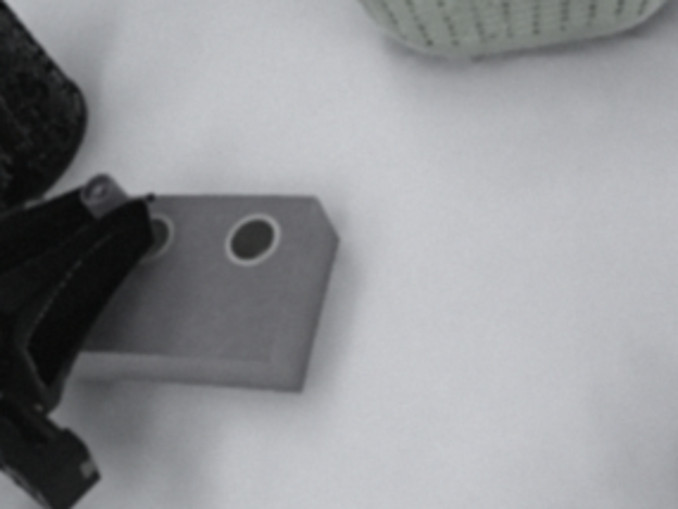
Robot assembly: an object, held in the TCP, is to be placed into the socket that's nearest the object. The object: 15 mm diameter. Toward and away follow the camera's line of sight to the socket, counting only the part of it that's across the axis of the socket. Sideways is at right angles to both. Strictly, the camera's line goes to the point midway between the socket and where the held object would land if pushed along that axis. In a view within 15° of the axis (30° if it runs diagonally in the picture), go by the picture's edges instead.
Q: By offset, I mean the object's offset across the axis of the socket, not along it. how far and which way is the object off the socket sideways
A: 2 mm left
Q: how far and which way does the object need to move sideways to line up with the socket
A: 2 mm right
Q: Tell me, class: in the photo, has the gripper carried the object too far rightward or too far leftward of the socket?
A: It has carried it too far leftward.
